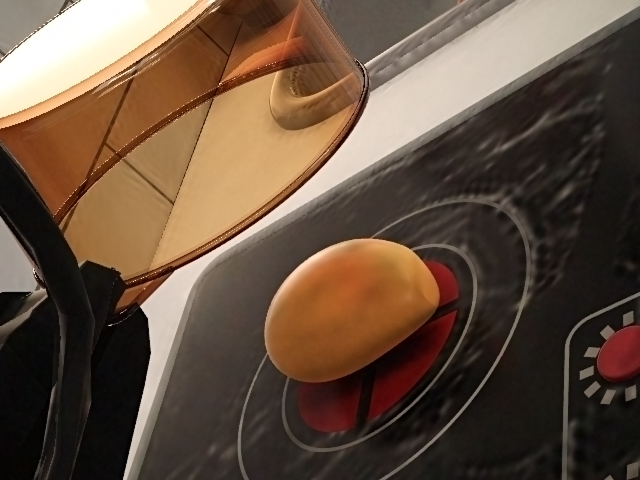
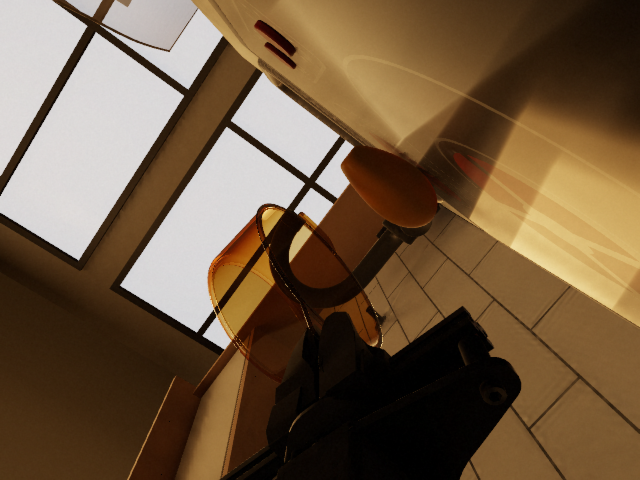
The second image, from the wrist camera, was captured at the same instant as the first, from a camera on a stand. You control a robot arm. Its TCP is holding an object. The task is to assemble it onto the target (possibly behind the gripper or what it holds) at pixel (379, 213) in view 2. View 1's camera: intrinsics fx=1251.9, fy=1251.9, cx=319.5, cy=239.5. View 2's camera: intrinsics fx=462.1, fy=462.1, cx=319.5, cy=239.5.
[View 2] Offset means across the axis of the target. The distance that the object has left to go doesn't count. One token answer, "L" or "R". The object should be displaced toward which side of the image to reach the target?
R
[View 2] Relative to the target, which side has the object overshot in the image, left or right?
Left
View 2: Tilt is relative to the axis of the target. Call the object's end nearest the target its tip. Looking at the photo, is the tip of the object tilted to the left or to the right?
To the right.
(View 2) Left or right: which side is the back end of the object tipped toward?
Left
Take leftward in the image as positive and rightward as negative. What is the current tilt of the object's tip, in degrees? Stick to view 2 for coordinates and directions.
-13°
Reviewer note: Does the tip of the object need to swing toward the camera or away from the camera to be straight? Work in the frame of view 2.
The tip needs to swing 4° away from the camera.
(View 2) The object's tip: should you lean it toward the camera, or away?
away
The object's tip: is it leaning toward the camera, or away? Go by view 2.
toward
